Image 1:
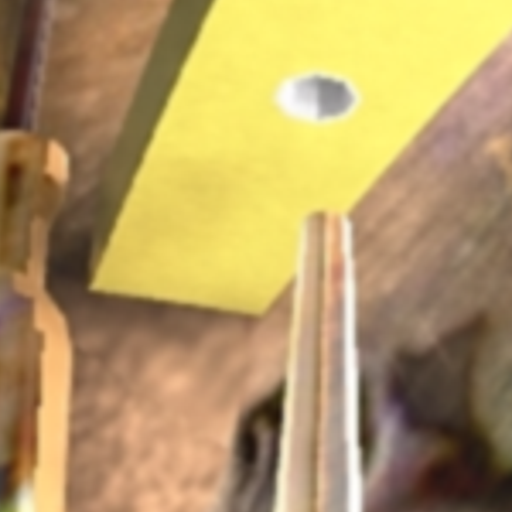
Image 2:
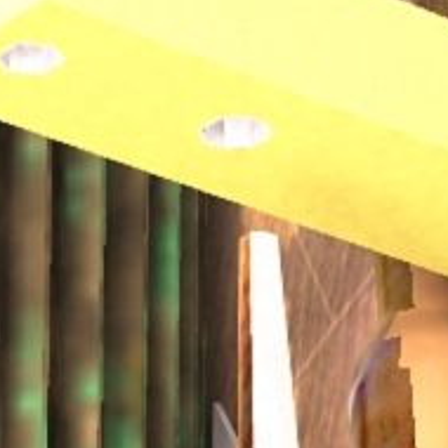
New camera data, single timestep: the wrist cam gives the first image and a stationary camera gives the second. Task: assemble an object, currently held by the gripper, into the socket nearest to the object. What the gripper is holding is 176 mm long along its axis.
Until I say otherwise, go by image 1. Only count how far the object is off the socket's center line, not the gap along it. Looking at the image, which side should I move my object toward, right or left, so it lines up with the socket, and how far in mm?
Left, 1.5 mm
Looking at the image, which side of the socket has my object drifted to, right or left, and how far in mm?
Right, 1.5 mm
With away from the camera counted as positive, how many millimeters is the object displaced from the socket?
2.5 mm
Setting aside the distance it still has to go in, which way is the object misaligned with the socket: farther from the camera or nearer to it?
Farther
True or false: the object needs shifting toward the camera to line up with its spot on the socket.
True
